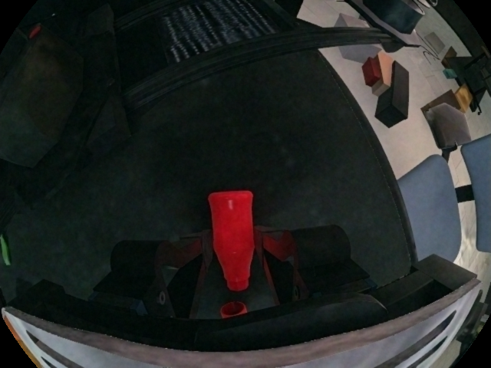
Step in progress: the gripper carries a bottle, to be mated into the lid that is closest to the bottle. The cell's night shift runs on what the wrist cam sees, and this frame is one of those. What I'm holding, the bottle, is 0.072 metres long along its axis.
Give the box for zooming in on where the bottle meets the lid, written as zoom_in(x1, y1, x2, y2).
zoom_in(160, 220, 280, 340)
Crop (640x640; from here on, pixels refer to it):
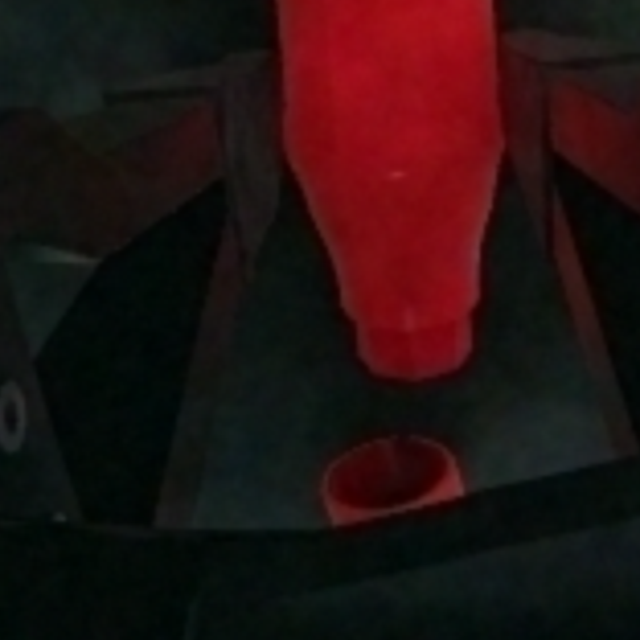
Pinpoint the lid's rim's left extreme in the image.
(330, 486)
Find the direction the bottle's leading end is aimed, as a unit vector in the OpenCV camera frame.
[0.07, 1.00, 0.01]
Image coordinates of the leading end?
(415, 352)
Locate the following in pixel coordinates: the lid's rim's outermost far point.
(379, 443)
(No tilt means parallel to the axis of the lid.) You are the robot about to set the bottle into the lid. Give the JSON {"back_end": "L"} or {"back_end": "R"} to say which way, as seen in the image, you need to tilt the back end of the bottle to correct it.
{"back_end": "L"}
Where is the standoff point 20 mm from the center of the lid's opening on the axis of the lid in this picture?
(354, 367)
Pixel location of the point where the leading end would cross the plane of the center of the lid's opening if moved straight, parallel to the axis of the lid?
(446, 461)
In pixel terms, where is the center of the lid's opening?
(387, 473)
